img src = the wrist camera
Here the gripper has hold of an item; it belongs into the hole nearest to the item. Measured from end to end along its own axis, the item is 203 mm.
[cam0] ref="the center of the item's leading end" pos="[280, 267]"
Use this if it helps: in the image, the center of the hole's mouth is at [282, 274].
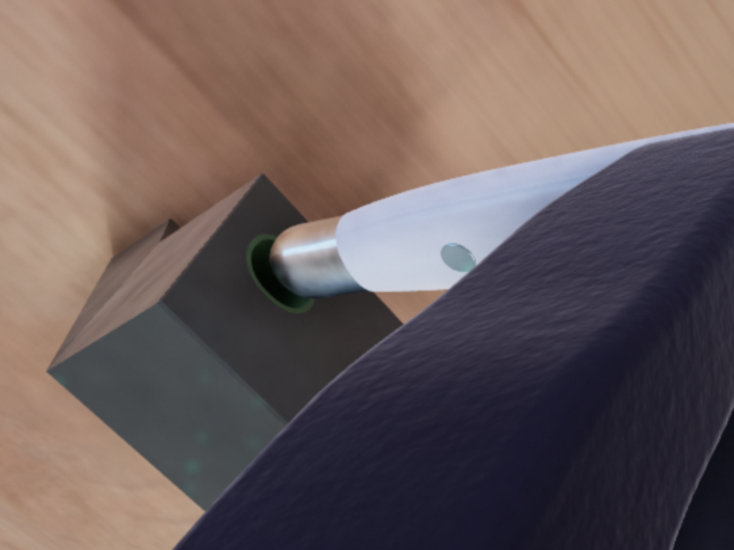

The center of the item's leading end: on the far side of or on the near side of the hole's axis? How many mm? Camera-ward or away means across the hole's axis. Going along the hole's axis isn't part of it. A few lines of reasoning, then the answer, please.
Leading end at [280, 267], hole at [282, 274]
Gap along the axis ≈ 7.6 mm
Pushed straight in, it lands at [250, 284]
Its miss has a component of 32.1 px to the near side
Scale that way ≈ 4.22 px/mm
Offset = 32.1 / 4.22 = 7.6 mm
Final answer: Near side, 7.6 mm
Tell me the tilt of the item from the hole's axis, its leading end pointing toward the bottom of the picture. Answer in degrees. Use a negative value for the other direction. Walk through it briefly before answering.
Leading end at [280, 267]
30 mm back along its center line: [428, 238]
If it were straight, that would be at [413, 189]
The difference has a component of 49.1 px toward the bottom of the picture
At about 6.91 px/mm, that's 49.1 / 6.91 = 7.1 mm
Its rear end leans asin(7.1 / 30) = 14° that way, so its leading end points toward the top of the picture
Final answer: -14
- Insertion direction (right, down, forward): [-0.75, 0.42, 0.52]
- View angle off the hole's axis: 47 degrees
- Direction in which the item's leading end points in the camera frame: [-0.82, 0.18, 0.54]
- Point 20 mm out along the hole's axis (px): [361, 228]
